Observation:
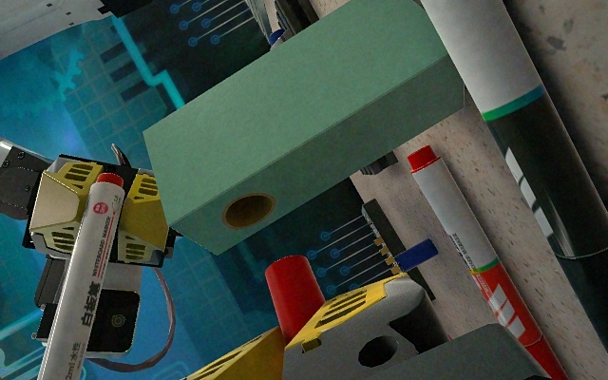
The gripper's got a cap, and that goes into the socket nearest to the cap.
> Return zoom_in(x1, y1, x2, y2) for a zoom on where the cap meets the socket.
zoom_in(140, 170, 350, 380)
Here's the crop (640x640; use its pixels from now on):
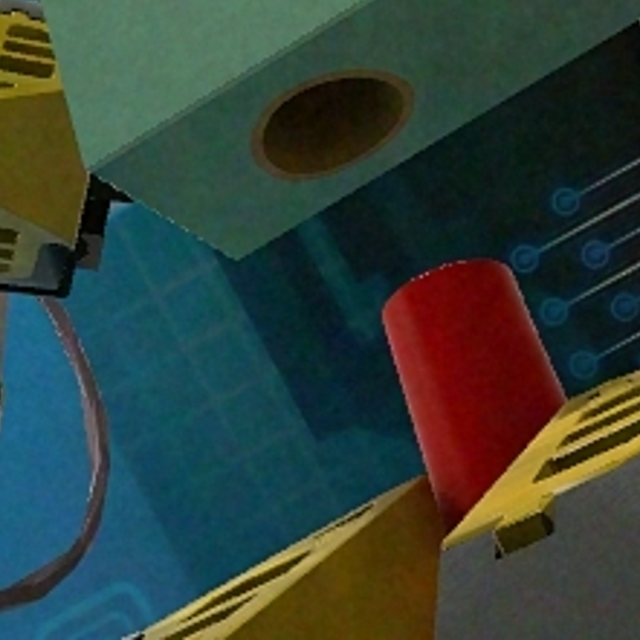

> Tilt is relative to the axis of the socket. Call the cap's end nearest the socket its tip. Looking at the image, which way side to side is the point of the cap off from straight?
Right

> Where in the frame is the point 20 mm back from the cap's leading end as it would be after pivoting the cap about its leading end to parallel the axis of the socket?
[520, 458]

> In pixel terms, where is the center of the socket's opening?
[332, 125]

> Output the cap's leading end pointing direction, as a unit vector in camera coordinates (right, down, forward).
[-0.33, -0.75, 0.57]

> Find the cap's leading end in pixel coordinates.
[447, 296]

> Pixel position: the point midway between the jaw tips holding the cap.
[528, 463]

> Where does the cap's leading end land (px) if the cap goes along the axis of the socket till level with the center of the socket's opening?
[382, 150]

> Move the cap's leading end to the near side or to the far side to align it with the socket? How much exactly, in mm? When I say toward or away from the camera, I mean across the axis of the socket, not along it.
Near side, 9 mm

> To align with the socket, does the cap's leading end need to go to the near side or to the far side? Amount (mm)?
Near side, 9 mm

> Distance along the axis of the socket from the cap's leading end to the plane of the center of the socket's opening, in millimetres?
21 mm
